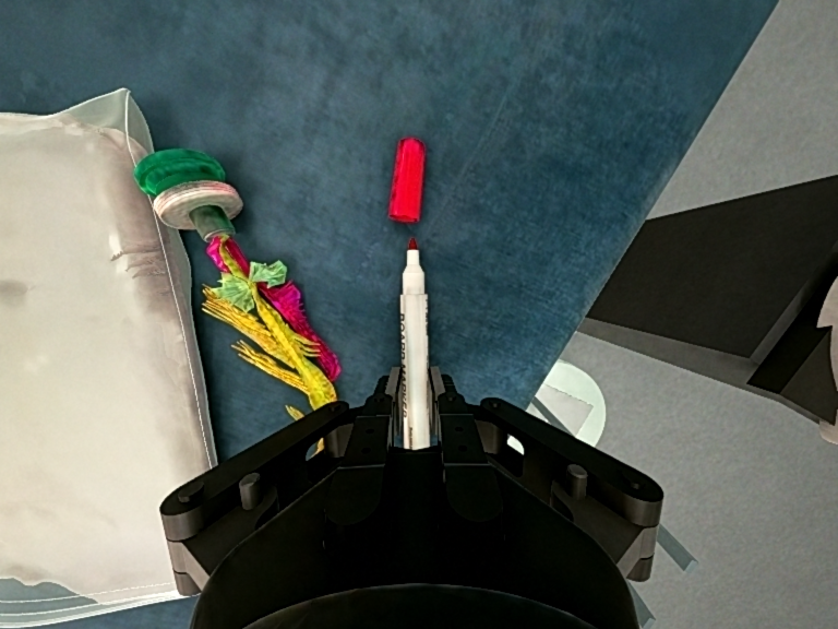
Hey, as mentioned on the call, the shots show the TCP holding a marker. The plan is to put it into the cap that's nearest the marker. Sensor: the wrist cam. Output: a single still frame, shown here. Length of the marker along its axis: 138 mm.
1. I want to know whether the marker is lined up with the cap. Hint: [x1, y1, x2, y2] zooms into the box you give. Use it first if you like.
[360, 200, 470, 310]
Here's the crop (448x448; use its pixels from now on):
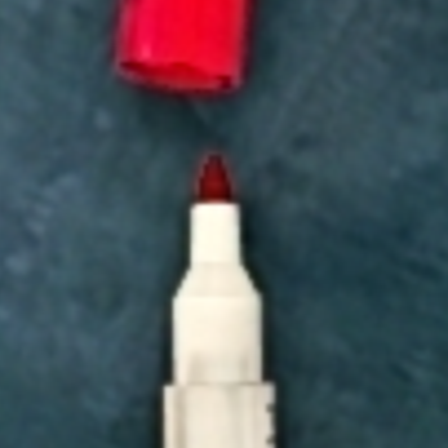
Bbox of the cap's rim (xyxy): [132, 65, 223, 88]
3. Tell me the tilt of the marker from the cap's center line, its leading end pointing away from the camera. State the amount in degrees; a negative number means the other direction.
4
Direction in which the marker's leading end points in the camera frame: [-0.02, -1.00, -0.09]
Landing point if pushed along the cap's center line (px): (222, 81)
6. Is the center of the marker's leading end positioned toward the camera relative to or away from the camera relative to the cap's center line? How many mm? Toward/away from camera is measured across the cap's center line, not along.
Unclear from this view: probably between 5.0 mm toward and 8.0 mm away. I'd look again from closer, or from another side.
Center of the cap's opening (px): (178, 77)
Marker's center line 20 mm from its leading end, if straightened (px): (197, 299)
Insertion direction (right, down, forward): [0.12, -0.98, -0.15]
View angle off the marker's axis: 78°
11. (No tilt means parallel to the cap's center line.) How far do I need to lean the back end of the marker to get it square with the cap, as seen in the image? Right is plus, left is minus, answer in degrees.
-8°
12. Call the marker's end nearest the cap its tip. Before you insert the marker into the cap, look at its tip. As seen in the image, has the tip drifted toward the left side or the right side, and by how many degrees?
The left side, 8 degrees
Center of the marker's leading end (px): (213, 155)
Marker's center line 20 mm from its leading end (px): (216, 299)
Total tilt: 9°
